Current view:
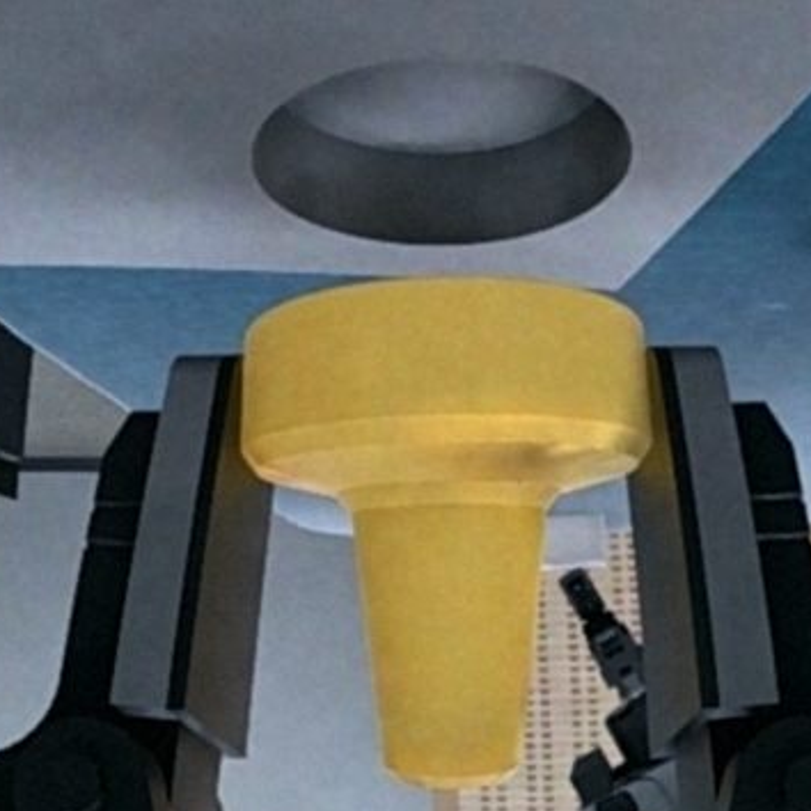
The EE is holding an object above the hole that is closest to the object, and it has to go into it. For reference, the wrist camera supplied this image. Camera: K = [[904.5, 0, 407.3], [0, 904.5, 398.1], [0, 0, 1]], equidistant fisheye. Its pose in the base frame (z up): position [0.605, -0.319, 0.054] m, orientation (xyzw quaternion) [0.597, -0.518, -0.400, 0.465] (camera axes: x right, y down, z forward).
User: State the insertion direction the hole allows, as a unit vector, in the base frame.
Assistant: [0.00, 0.00, -1.00]
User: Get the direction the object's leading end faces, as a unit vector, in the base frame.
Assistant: [0.06, 0.01, -1.00]
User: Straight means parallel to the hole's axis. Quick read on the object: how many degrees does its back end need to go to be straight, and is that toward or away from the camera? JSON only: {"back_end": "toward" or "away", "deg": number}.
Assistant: {"back_end": "toward", "deg": 3}
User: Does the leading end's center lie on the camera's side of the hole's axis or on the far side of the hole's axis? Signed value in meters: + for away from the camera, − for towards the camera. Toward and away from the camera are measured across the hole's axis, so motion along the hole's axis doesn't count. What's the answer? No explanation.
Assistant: 0.0002
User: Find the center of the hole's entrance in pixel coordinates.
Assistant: [443, 168]
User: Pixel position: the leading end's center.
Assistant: [444, 338]
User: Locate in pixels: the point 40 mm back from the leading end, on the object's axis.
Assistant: [450, 725]
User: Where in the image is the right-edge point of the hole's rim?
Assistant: [633, 168]
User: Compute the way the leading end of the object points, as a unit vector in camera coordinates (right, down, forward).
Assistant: [-0.01, -0.98, 0.19]
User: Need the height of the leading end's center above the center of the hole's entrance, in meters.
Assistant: 0.0203 m
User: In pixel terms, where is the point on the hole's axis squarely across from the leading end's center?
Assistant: [446, 338]
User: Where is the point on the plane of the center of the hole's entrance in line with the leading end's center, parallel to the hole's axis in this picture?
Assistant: [441, 169]
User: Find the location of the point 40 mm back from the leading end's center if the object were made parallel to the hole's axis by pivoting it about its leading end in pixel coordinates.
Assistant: [448, 728]
